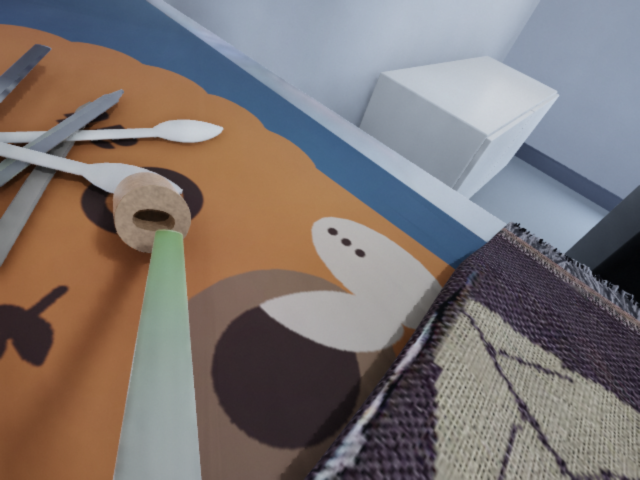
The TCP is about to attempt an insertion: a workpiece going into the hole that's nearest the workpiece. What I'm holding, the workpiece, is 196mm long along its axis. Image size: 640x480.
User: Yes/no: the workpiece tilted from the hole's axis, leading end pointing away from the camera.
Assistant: Yes
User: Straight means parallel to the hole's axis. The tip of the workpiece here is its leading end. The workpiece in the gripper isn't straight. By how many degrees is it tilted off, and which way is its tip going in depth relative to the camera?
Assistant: 3.6°, tip away from the camera
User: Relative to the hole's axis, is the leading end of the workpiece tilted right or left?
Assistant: Right
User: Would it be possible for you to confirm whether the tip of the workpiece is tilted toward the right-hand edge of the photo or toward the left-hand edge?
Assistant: It is tilted toward the right-hand edge.
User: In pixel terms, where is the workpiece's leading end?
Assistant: (169, 233)
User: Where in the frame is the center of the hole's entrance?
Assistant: (154, 220)
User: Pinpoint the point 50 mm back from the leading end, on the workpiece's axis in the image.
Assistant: (168, 298)
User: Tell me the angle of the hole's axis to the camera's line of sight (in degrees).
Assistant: 16.0 deg
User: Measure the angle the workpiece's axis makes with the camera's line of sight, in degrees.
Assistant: 16.0 deg
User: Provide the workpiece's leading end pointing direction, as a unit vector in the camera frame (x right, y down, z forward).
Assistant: [-0.37, -0.29, 0.88]
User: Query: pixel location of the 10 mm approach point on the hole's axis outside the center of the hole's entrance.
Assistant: (157, 227)
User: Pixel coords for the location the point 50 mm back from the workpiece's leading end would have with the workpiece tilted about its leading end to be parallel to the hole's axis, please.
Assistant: (201, 299)
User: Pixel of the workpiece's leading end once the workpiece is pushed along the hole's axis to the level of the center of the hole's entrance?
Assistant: (162, 219)
